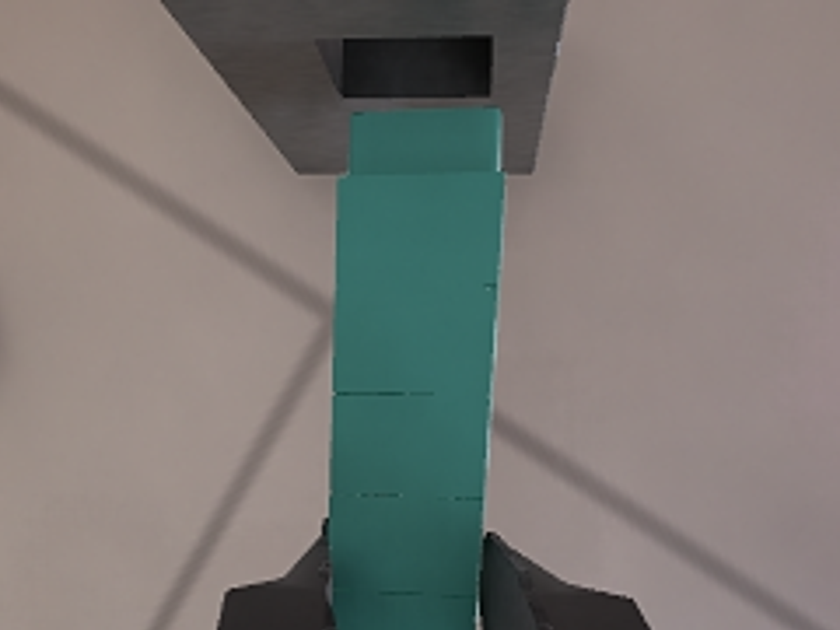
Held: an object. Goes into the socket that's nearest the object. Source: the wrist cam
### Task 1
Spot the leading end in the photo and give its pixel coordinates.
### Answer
(430, 135)
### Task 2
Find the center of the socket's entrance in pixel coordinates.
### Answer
(409, 70)
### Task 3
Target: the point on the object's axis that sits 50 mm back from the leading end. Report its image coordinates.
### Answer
(411, 518)
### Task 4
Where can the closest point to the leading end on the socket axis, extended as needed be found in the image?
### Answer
(404, 153)
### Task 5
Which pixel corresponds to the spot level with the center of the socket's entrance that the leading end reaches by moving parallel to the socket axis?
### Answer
(435, 45)
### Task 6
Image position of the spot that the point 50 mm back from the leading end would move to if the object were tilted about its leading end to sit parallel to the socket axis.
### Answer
(407, 517)
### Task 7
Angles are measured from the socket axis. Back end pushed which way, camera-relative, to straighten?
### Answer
Away from the camera.
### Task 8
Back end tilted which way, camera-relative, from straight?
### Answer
Toward the camera.
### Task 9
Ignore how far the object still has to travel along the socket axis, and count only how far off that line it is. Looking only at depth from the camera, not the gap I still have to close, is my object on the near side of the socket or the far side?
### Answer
It's on the near side.
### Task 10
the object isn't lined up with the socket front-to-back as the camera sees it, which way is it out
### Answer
forward, toward the camera
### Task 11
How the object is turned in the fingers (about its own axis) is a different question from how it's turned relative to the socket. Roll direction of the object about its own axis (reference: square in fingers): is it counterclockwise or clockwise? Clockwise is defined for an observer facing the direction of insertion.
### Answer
counterclockwise
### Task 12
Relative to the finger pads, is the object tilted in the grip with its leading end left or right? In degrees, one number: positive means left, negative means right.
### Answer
0
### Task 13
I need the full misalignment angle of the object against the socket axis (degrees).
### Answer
3°
